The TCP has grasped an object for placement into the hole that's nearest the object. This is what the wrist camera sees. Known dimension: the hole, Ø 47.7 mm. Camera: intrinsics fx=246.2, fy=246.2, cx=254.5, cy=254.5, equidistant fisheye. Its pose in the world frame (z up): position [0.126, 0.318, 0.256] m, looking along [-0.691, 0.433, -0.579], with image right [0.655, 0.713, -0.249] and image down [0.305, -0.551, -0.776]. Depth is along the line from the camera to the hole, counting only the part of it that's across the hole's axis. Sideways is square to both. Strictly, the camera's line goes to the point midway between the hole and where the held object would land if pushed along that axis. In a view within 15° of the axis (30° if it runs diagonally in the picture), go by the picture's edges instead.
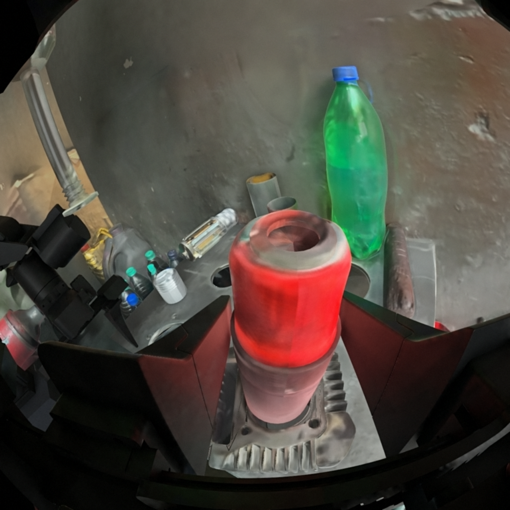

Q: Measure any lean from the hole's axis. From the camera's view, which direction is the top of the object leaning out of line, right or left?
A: Right
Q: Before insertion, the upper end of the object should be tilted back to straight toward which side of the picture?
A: Left
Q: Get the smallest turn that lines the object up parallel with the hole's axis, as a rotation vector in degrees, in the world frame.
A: [8, -10, 0]
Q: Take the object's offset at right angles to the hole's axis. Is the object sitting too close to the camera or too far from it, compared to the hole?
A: Too far
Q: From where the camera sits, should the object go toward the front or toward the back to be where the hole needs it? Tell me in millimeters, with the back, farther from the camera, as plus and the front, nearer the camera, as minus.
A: -2 mm
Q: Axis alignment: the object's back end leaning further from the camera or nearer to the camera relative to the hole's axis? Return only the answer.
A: Nearer
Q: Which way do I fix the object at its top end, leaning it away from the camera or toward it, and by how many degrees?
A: Away from the camera, 7°
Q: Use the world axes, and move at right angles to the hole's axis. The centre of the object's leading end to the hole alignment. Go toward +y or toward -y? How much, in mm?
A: 2 mm -y
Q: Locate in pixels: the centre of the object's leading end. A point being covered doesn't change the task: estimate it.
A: (277, 394)
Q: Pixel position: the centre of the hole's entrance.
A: (278, 400)
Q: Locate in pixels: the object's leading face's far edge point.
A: (264, 369)
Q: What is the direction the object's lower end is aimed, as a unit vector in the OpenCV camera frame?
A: [0.03, 0.77, 0.63]
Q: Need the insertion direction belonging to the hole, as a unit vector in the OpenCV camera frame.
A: [0.25, 0.78, 0.58]
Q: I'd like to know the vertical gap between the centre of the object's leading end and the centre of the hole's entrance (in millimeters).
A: 8
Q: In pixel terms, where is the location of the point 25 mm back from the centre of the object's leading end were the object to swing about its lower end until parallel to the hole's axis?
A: (270, 381)
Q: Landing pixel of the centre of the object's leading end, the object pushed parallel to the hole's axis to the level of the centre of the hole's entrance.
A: (278, 397)
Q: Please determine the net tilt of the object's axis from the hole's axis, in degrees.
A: 13
